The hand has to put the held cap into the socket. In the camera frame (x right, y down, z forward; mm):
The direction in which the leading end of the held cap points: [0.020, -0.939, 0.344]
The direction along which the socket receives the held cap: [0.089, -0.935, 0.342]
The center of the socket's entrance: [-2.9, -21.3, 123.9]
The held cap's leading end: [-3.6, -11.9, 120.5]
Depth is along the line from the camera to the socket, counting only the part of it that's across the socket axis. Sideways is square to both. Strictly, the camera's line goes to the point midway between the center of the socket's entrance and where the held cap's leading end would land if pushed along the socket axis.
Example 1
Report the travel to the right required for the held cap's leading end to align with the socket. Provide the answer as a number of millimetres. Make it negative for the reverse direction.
-0.2
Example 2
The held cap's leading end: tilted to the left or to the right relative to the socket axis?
left
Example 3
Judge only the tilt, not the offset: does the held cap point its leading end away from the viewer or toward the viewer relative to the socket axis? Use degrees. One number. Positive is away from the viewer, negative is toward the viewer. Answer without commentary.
0
